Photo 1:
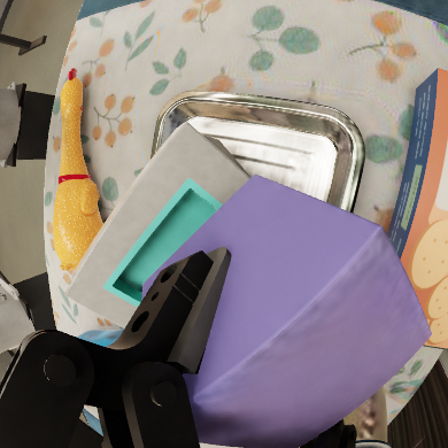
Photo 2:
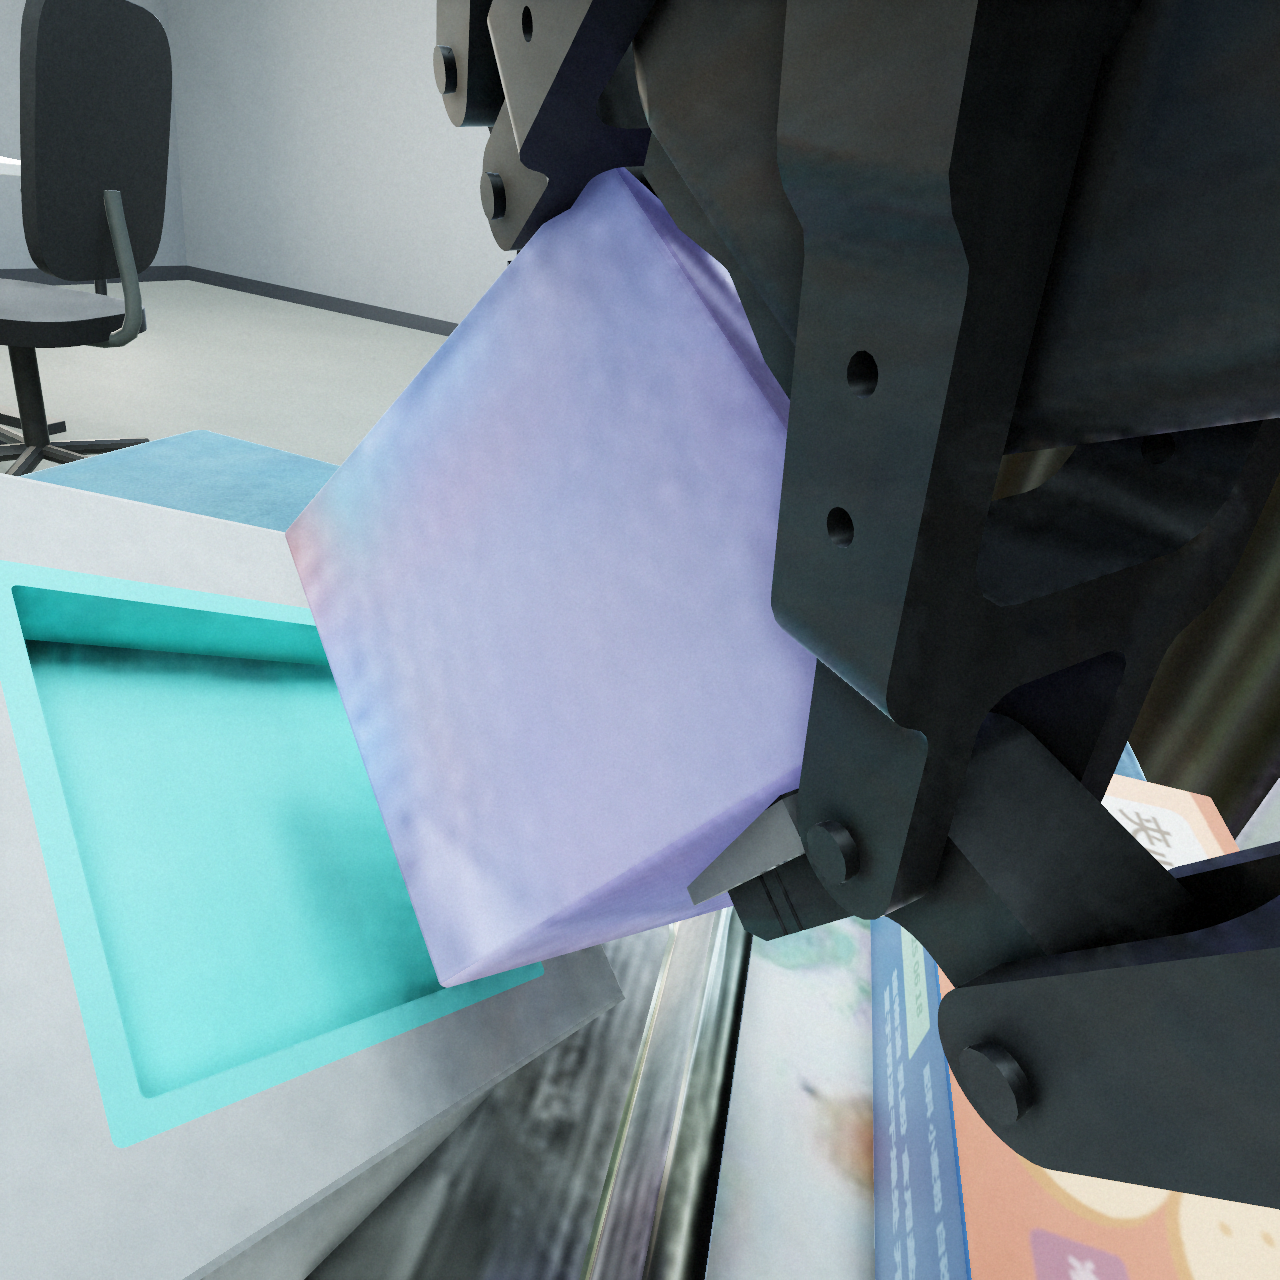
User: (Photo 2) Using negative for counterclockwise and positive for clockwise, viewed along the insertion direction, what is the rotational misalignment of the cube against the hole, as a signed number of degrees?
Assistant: +4.1°

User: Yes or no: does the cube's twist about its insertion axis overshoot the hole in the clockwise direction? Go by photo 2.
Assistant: Yes

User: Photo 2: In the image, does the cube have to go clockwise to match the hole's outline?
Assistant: No.

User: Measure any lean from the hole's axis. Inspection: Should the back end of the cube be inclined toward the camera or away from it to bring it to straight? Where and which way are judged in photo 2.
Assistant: The back end should be inclined 4.5° away from the camera.

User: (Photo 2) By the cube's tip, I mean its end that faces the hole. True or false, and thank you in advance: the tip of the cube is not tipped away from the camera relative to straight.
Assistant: False

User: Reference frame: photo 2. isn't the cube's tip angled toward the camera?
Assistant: no

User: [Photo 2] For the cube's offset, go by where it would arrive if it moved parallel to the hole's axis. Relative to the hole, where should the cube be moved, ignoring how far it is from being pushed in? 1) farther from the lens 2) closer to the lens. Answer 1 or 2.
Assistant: 2

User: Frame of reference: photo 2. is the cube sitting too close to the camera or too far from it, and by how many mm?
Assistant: too far from the camera, 15.8 mm

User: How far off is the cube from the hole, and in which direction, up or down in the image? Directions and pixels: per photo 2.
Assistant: 13.0 mm down

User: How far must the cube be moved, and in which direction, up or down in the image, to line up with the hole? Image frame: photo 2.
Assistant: 13.0 mm up

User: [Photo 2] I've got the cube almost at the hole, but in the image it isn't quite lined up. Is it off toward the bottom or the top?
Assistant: bottom

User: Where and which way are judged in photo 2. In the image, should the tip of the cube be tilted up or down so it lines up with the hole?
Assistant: up

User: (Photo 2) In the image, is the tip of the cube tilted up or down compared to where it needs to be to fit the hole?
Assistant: down

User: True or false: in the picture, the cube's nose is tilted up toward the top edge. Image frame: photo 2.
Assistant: False
